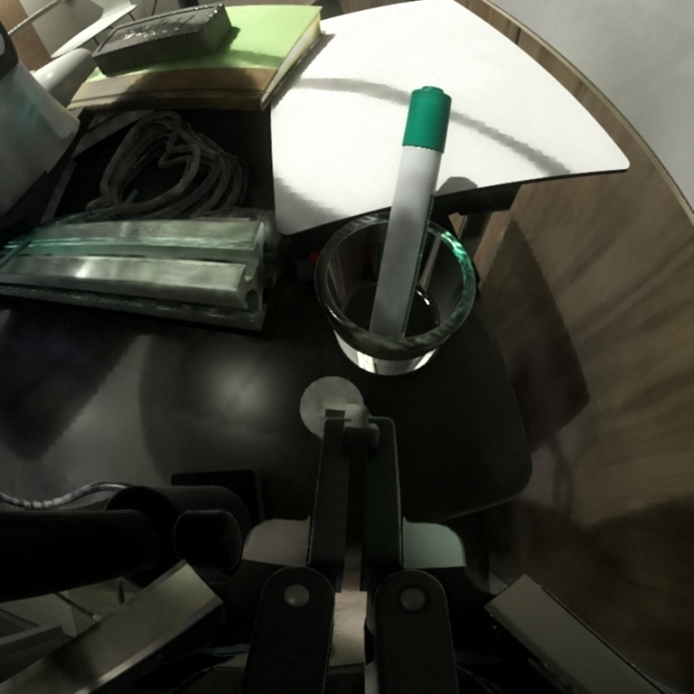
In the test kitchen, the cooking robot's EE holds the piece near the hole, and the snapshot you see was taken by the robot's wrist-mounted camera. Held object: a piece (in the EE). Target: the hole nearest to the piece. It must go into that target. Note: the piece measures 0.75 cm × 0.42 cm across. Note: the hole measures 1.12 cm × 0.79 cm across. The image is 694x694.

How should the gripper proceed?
Swing the piece's rear end 2° left and 16° up in the image, pivoting on its leading end. Shift the piece 9.3 mm left and 1.9 mm up in the image. Then push it straight in.
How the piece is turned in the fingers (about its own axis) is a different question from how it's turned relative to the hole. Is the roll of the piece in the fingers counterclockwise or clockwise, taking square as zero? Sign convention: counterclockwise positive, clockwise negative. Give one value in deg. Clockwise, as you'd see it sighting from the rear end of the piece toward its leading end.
-2
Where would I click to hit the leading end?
(355, 409)
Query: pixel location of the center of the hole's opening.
(331, 406)
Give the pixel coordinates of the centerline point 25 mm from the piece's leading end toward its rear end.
(357, 418)
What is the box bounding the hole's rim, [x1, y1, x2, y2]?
[315, 395, 347, 418]
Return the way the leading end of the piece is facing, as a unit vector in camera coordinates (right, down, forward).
[0.00, 0.08, 1.00]
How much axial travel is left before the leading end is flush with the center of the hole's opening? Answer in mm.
Unclear when looking along the axis: about 0 to 6 mm. A look from the side would help.
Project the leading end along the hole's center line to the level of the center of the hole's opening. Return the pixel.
(355, 411)
